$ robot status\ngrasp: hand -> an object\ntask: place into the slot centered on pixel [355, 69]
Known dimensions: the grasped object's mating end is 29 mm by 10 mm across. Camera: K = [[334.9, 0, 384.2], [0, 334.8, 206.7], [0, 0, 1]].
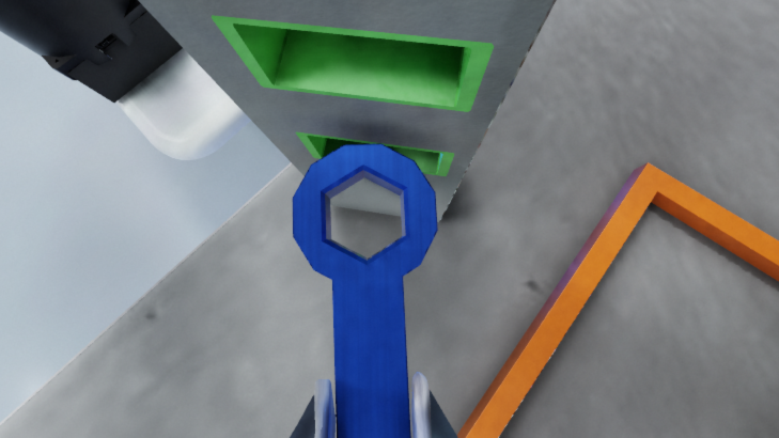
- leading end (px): (363, 150)
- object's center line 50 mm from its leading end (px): (372, 388)
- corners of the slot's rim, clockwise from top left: (231, 23), (472, 47), (456, 107), (272, 85)
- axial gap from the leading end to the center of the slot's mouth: 5.1 mm
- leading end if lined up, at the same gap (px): (349, 97)
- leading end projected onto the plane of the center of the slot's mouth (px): (367, 129)

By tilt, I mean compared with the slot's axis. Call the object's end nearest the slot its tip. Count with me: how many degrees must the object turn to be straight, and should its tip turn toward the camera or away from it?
4.4 degrees, away from the camera.

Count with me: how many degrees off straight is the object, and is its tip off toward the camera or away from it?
4.4 degrees, toward the camera.

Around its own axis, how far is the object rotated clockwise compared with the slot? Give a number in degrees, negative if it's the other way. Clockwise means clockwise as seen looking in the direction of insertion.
6.0

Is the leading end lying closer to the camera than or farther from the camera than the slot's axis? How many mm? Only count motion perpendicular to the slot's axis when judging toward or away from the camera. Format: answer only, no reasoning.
farther, 21.0 mm

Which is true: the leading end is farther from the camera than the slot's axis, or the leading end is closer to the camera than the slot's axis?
farther

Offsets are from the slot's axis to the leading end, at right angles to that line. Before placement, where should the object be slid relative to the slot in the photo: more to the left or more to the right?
It should be slid more to the left.

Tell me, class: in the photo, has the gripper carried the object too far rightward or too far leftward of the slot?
It has carried it too far rightward.

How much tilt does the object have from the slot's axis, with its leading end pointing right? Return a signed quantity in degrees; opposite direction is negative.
-13.2

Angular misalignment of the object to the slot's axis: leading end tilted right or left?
left
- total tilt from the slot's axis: 13.9°
